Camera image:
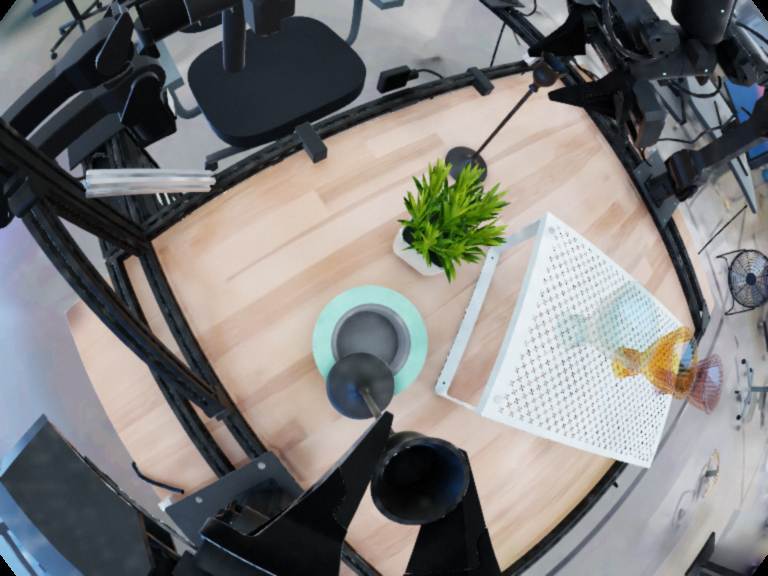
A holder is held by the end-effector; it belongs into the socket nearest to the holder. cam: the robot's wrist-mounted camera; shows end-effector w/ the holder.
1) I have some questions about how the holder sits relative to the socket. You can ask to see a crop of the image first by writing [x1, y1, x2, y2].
[250, 280, 500, 530]
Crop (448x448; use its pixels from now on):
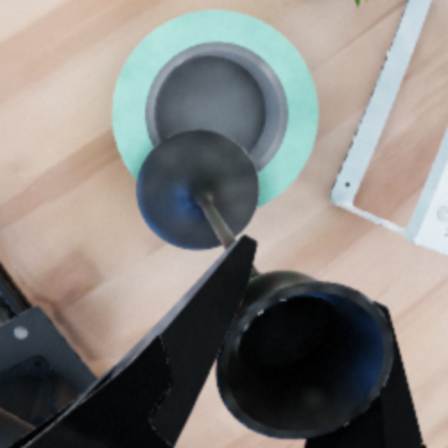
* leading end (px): (197, 190)
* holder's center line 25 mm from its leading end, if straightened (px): (203, 197)
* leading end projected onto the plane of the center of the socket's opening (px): (197, 189)
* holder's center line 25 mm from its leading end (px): (202, 196)
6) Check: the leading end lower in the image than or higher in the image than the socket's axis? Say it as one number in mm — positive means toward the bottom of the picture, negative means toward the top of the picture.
43.3
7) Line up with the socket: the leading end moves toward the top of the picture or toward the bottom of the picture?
up
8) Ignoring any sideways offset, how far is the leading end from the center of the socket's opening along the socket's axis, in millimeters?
Hard to tell from nearly end-on: about 0 to 18 mm. A side view would settle it.
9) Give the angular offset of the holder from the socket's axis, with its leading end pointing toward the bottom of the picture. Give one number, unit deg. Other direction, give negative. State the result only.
0
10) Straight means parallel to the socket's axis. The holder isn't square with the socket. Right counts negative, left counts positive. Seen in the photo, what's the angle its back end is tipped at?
2°
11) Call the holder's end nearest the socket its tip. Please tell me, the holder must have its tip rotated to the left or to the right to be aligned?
To the left.
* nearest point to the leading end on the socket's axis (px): (218, 114)
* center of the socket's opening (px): (218, 113)
